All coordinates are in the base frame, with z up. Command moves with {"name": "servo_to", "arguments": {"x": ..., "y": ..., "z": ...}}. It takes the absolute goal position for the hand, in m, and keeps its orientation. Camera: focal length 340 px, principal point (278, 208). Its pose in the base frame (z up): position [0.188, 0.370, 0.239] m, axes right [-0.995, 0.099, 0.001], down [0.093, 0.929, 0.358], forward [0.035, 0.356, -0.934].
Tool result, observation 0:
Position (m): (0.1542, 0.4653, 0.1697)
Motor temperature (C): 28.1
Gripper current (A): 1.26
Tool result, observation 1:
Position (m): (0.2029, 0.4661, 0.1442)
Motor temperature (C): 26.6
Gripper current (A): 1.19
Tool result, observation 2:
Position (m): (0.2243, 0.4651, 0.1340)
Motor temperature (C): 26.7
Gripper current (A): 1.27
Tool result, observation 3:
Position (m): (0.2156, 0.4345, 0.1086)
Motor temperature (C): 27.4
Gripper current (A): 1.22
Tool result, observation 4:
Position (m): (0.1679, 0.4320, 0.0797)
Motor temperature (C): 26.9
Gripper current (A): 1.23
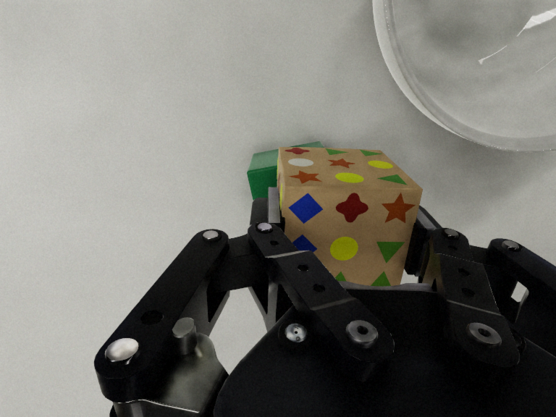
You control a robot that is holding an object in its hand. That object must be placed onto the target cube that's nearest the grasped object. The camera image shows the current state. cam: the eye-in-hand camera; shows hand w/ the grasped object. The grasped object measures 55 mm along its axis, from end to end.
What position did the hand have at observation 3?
(0.2156, 0.4345, 0.1086)
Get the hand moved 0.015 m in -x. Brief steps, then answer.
Now at (0.1679, 0.4320, 0.0797)
Move by (-0.0150, 0.0000, 0.0000)
x: 0.1679 - 0.0150 = 0.1529
y: 0.4320 + 0.0000 = 0.4320
z: 0.0797 + 0.0000 = 0.0797
Answer: {"name": "servo_to", "arguments": {"x": 0.1529, "y": 0.4320, "z": 0.0797}}
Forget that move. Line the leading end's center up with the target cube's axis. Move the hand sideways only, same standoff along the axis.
{"name": "servo_to", "arguments": {"x": 0.1842, "y": 0.4396, "z": 0.0797}}
